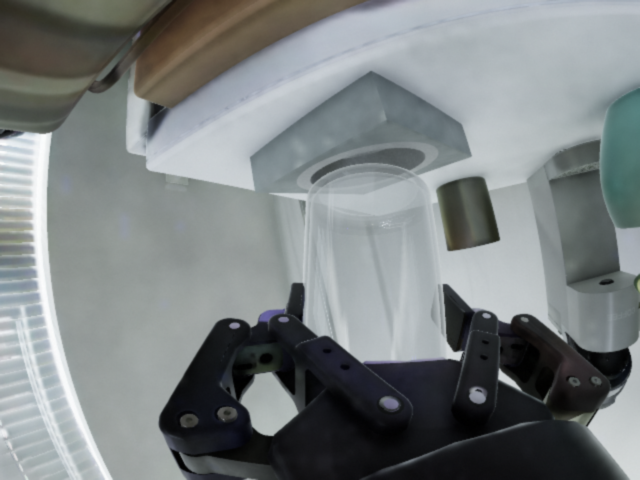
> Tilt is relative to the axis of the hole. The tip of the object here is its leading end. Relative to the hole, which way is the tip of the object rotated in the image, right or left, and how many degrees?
Right, 7.5 degrees
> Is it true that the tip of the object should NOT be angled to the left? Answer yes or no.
no
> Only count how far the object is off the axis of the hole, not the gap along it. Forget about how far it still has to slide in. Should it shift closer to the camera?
No
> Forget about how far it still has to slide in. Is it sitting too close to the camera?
Yes
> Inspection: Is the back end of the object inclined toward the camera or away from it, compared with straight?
The back end is inclined 19.7° toward the camera.
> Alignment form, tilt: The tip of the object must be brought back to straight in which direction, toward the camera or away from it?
The tip must be brought back 19.7° toward the camera.
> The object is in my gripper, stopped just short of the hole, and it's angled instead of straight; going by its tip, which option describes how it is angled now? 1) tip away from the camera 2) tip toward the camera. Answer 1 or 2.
1
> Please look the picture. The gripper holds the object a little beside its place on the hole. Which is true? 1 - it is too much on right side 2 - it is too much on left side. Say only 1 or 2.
2
